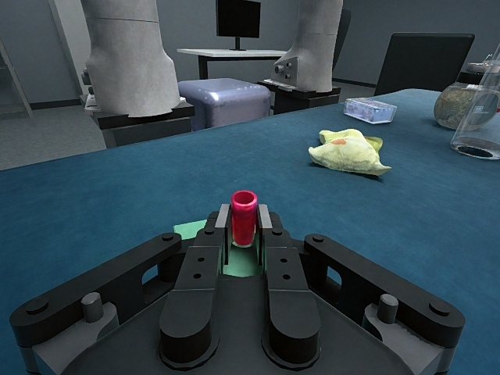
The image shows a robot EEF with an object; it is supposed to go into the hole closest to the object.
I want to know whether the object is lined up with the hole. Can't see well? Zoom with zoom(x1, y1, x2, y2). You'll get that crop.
zoom(200, 170, 300, 270)
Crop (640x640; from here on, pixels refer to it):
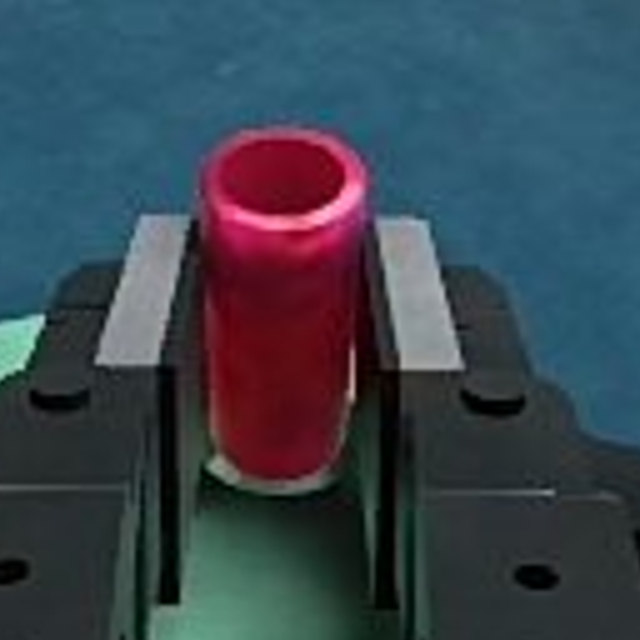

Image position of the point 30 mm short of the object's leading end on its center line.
(281, 220)

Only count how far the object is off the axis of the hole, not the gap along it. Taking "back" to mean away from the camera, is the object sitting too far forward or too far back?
too far forward

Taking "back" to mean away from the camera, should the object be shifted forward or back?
back

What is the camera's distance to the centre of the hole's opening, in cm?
17.5 cm

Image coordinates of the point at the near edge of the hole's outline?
(276, 494)

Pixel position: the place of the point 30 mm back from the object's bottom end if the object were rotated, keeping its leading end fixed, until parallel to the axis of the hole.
(286, 209)

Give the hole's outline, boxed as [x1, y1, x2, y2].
[190, 371, 365, 494]

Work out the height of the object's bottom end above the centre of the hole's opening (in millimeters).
2.0 mm

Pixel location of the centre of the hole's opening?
(278, 430)

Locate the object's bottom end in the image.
(279, 434)

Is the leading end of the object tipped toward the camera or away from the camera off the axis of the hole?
away

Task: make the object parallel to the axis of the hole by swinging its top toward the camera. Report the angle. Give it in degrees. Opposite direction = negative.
-4

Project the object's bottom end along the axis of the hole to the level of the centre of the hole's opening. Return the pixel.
(278, 448)

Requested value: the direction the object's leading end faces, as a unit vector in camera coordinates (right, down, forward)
[-0.02, 0.82, 0.58]

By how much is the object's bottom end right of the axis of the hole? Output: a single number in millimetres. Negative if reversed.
+0.1
